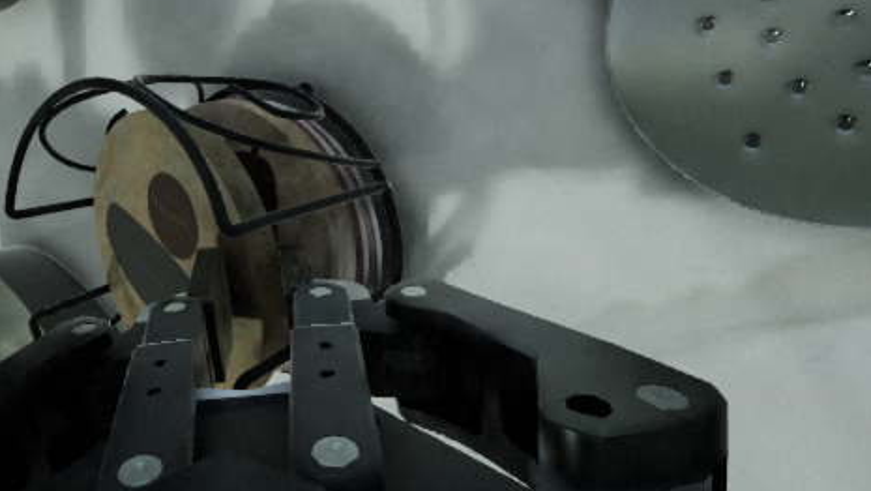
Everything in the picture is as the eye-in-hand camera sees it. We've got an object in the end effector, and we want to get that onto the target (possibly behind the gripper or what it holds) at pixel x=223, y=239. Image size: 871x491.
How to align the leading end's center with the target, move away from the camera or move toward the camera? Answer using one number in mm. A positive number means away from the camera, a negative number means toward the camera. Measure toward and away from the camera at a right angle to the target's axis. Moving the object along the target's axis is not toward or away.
0
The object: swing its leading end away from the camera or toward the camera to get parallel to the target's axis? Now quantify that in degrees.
away, 9°
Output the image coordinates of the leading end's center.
(186,253)
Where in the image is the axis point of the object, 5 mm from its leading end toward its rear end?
(174,257)
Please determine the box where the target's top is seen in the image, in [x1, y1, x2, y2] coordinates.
[137, 101, 339, 373]
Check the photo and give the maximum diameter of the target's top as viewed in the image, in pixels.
281 px
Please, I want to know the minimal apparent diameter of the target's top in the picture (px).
190 px
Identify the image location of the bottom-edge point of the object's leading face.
(233,399)
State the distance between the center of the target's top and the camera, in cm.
23.5 cm
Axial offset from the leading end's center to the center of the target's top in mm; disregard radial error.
18 mm
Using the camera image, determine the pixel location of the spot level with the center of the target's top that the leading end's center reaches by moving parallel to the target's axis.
(223,240)
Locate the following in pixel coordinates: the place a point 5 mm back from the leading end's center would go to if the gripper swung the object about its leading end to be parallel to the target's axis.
(175,256)
